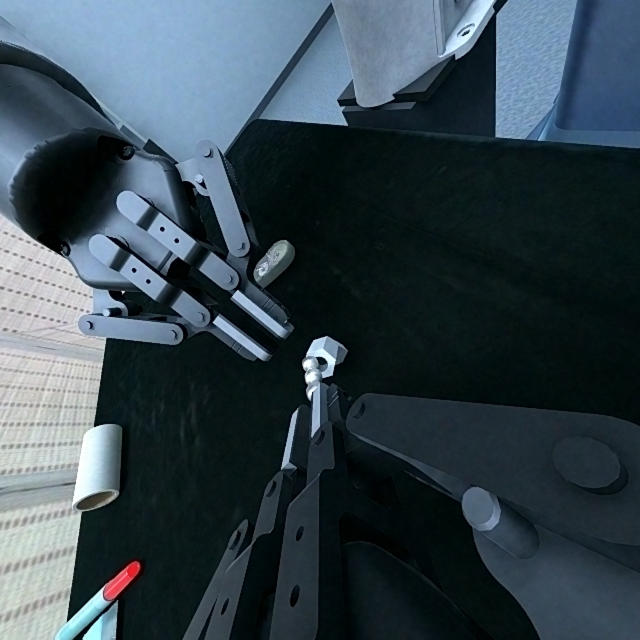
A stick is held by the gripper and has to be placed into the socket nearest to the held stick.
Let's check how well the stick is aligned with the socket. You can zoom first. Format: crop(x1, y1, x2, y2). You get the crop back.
crop(240, 310, 340, 410)
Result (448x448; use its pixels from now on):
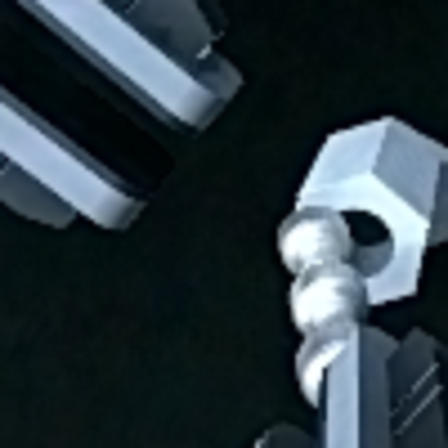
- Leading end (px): (313, 235)
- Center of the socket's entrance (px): (357, 244)
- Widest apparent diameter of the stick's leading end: 71 px
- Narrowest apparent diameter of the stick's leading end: 60 px
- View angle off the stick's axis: 31.5°
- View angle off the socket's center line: 23.4°
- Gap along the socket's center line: 2.0 mm
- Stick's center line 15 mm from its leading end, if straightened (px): (295, 274)
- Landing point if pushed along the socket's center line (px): (315, 230)
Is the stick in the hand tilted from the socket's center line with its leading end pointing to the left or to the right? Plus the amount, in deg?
18.8° left
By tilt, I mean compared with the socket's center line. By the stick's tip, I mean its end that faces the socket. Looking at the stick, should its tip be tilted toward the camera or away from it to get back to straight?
away
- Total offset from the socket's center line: 6.9 mm
